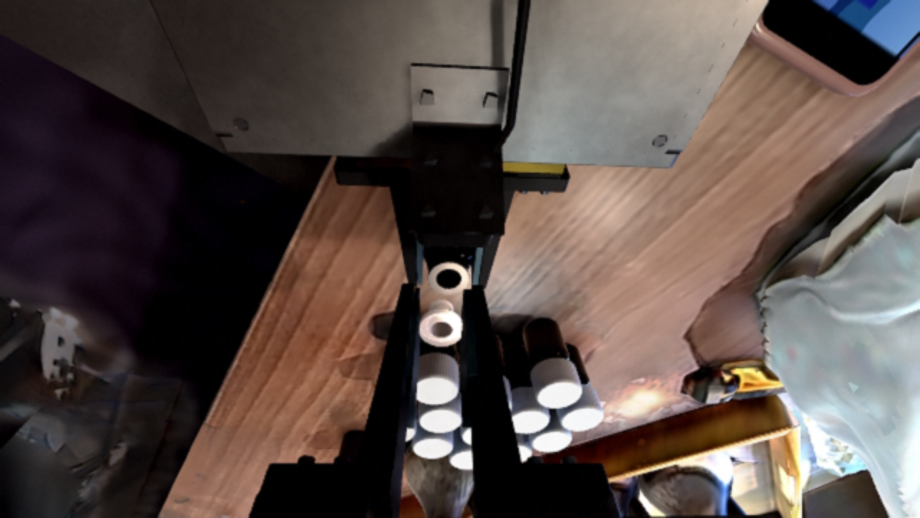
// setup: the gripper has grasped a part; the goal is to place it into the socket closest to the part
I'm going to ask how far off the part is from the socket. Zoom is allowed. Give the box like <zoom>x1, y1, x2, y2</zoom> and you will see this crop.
<zoom>340, 200, 490, 350</zoom>
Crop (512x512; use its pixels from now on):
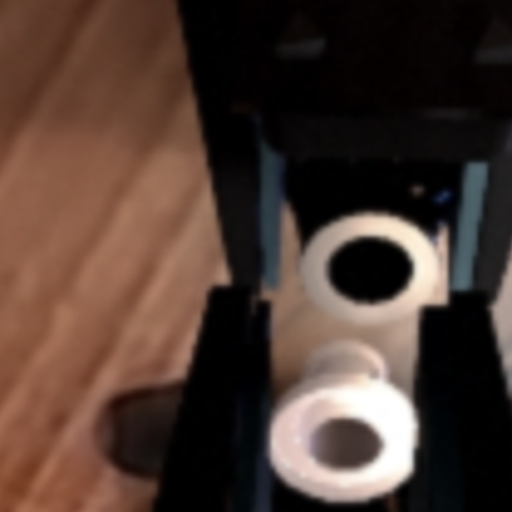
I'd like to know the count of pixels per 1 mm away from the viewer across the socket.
5.9
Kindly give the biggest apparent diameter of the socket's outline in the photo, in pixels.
83 px
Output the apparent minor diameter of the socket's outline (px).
64 px
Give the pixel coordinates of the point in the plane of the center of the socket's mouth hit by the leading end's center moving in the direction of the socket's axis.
[346, 255]
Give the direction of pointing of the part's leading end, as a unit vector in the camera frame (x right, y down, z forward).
[-0.03, -0.53, 0.85]
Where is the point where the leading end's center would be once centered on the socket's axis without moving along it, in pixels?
[371, 387]
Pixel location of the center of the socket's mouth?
[370, 270]
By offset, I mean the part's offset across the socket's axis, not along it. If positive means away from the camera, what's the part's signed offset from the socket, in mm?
-2.5 mm
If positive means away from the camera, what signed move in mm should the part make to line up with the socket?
+2.5 mm
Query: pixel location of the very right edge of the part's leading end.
[389, 372]
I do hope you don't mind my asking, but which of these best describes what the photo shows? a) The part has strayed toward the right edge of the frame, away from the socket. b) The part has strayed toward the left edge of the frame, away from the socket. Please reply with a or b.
b
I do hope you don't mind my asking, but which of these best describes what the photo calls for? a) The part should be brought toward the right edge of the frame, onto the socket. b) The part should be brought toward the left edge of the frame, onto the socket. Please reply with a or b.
a
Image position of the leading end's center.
[346, 372]
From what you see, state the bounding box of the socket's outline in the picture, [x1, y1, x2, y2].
[328, 237, 411, 302]
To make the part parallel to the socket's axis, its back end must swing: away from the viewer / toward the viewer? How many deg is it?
Away, 3°
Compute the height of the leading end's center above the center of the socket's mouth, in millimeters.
22.3 mm
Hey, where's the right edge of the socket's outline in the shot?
[411, 270]
